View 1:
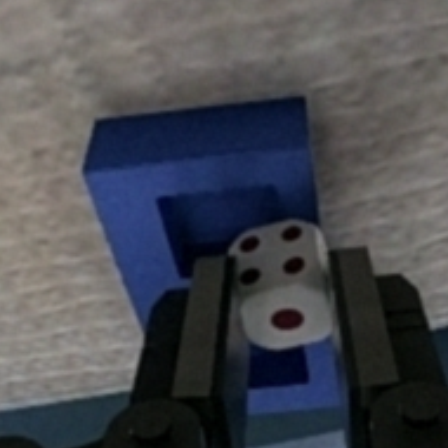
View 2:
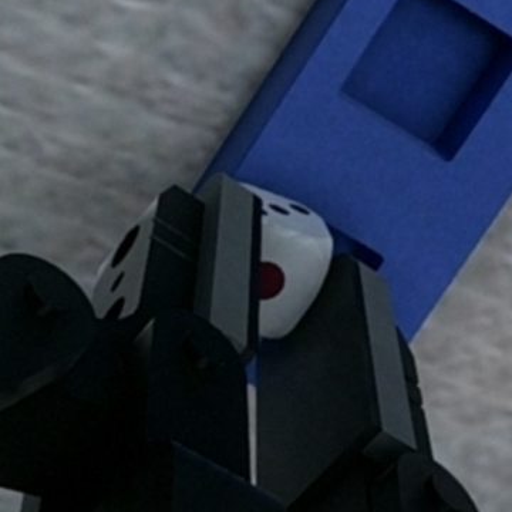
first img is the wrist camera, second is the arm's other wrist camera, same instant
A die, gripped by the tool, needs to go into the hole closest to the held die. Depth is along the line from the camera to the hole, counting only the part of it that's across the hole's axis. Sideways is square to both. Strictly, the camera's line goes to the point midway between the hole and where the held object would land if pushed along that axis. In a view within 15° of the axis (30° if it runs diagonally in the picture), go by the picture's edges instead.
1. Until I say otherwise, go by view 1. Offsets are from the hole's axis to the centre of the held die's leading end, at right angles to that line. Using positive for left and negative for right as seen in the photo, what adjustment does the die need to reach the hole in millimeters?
+10.7 mm
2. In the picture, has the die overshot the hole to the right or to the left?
It has overshot to the right.
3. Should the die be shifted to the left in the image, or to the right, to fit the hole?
It should be shifted to the left.
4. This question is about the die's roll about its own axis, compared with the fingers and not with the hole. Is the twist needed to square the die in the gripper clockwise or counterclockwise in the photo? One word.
clockwise
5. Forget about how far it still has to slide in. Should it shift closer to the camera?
Yes
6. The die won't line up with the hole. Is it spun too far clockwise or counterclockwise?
It's spun 10.2° too far counterclockwise.
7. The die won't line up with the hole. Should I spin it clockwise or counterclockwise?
Spin it 10.2° clockwise.
